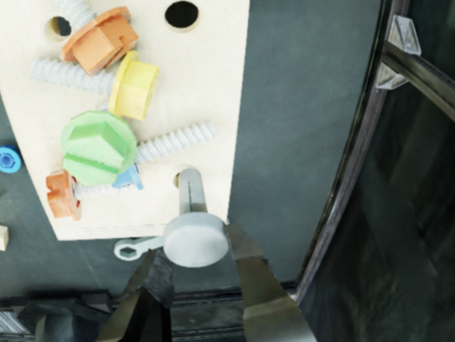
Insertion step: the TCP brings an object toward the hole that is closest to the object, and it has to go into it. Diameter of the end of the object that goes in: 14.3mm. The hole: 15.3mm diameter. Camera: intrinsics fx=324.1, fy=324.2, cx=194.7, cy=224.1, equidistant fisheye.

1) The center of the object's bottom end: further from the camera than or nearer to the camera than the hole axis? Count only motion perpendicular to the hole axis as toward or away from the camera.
nearer
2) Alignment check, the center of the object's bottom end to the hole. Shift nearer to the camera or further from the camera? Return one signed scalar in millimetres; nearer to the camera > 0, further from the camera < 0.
-3.3
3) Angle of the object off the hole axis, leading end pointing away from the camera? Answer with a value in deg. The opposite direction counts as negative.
1
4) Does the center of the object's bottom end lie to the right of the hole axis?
yes
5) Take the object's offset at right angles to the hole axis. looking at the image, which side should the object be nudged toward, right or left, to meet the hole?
left
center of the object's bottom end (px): (189, 177)
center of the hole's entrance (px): (185, 180)
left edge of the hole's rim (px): (173, 182)
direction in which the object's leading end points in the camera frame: [-0.07, -0.74, 0.67]
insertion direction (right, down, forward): [-0.08, -0.75, 0.66]
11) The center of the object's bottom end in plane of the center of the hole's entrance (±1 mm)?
yes
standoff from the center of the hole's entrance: 0.7 mm
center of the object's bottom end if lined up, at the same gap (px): (185, 181)
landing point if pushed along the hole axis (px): (189, 176)
